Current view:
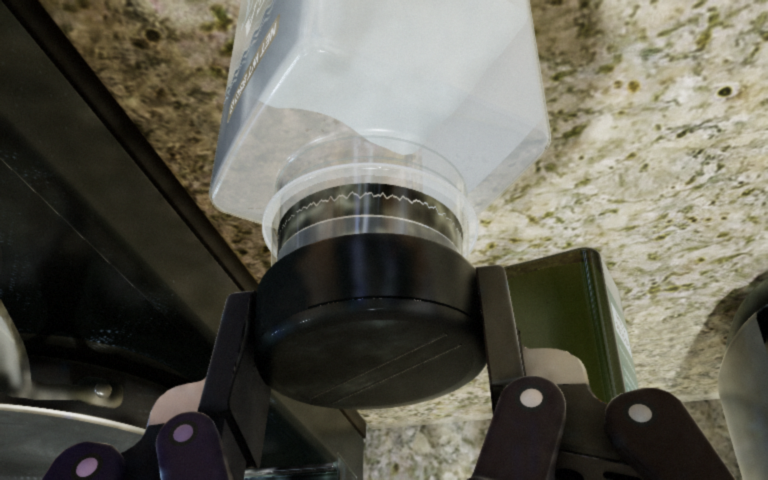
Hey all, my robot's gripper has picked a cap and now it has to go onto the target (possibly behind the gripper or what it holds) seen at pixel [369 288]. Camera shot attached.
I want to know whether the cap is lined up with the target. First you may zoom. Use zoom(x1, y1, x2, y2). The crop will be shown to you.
zoom(160, 120, 520, 480)
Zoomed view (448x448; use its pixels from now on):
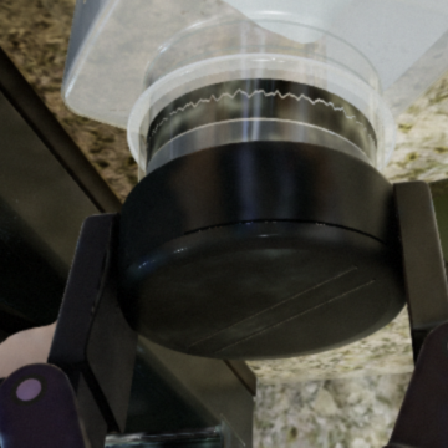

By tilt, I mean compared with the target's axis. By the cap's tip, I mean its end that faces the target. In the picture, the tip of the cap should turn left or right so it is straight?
right

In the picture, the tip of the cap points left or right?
left

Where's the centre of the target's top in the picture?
(260, 209)

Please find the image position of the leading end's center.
(260, 217)

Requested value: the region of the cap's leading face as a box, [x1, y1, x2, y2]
[120, 138, 398, 279]

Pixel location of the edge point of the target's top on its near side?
(262, 139)

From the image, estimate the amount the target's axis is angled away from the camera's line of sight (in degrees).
60

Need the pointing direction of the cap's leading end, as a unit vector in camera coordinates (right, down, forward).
[-0.06, -0.83, 0.56]

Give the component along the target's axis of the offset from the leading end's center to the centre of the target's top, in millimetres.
1.8

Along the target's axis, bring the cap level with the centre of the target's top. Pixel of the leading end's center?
(260, 210)

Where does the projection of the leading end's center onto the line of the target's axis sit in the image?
(260, 217)

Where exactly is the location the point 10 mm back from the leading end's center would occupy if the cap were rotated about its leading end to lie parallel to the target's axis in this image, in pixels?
(259, 263)
